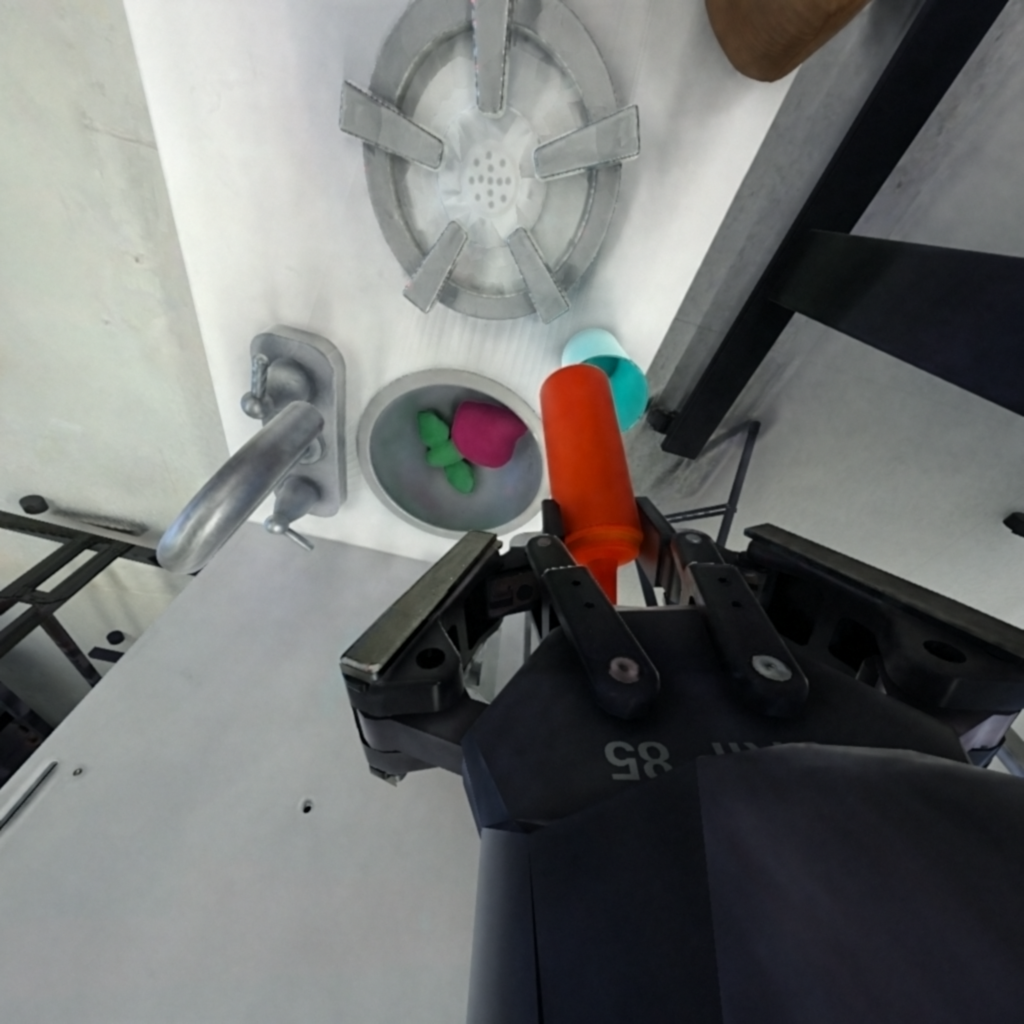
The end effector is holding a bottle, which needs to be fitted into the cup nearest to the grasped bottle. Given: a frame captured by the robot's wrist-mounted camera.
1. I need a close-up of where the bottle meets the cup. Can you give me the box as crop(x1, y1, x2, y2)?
crop(260, 250, 730, 720)
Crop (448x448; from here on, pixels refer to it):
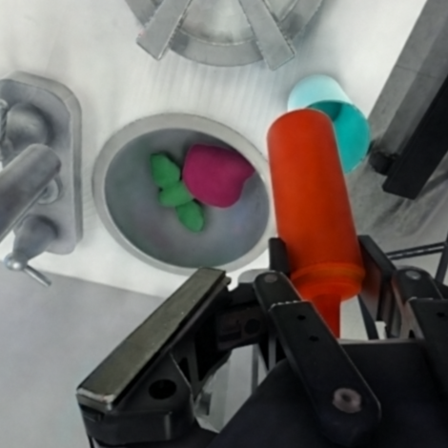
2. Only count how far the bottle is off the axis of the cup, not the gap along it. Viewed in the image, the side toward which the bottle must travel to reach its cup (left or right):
Right
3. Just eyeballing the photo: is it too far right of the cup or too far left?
It's too far left.
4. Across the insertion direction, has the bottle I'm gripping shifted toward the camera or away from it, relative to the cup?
It has shifted toward the camera.
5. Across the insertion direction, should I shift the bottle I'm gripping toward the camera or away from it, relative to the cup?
I should shift it away from the camera.
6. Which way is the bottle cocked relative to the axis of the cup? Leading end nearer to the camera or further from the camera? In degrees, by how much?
22 degrees nearer
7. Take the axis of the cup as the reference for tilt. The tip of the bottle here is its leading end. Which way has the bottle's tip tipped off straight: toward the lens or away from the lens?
Toward the lens, by 22°.
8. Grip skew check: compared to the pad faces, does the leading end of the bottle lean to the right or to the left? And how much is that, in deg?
2 degrees left
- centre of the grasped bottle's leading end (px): (299, 134)
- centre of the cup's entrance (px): (326, 143)
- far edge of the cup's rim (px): (332, 178)
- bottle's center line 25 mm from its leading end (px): (305, 170)
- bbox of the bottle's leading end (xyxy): [266, 107, 333, 157]
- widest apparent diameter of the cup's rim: 86 px
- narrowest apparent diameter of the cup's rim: 75 px
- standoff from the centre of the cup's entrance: 9.6 mm
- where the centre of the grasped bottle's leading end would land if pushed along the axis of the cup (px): (298, 127)
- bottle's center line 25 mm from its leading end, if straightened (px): (302, 154)
